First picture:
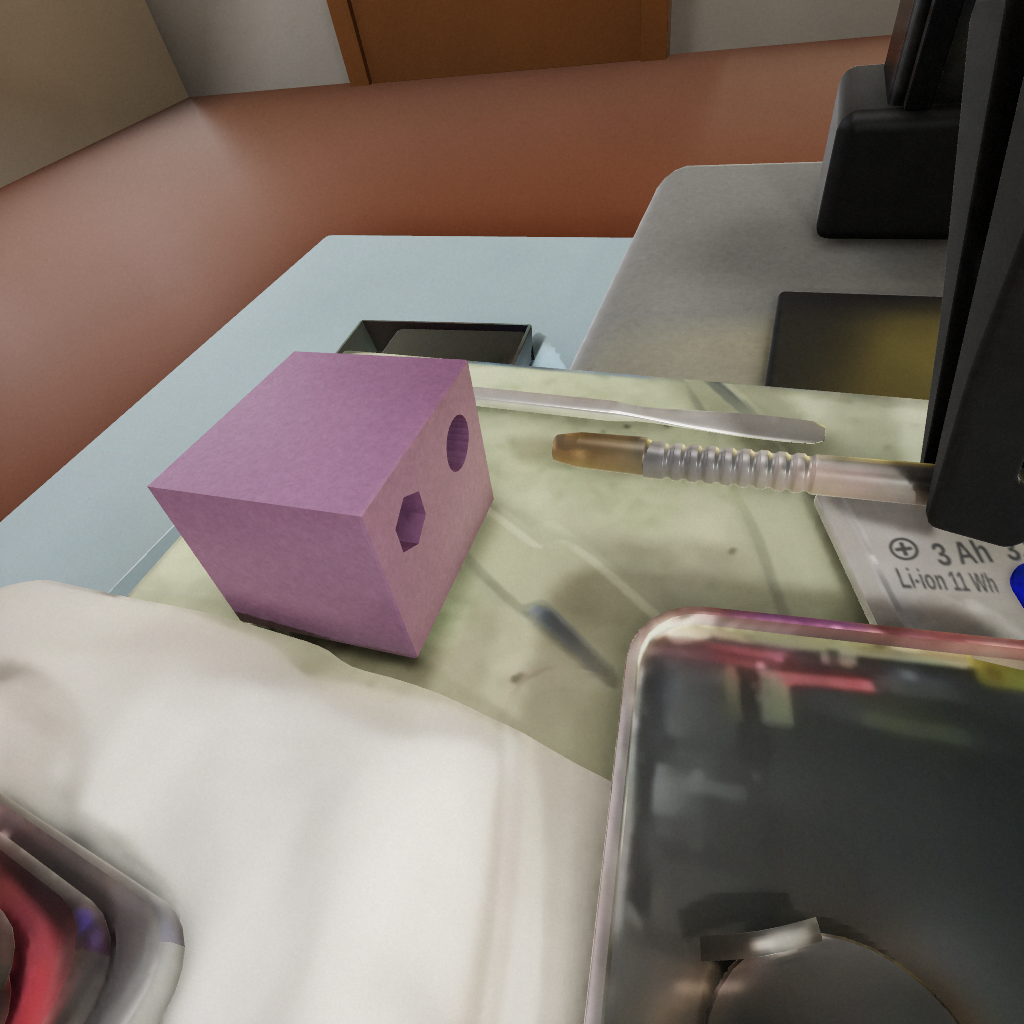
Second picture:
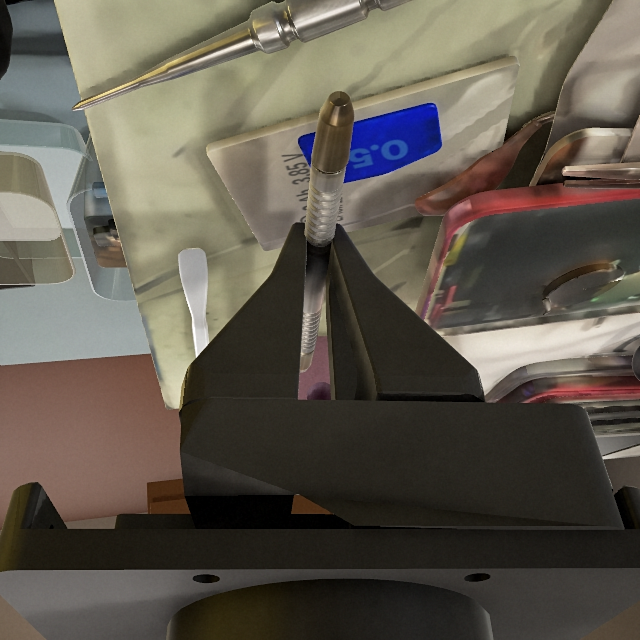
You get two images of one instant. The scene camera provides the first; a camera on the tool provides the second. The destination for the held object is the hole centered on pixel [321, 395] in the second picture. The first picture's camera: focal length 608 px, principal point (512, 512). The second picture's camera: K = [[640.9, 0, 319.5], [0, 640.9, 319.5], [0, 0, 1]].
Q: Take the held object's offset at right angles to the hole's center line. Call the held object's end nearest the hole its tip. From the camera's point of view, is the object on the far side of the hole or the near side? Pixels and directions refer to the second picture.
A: The far side
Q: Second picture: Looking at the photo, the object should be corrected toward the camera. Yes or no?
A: Yes
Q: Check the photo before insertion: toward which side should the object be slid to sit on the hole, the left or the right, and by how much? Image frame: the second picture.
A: The right, 9.8 mm
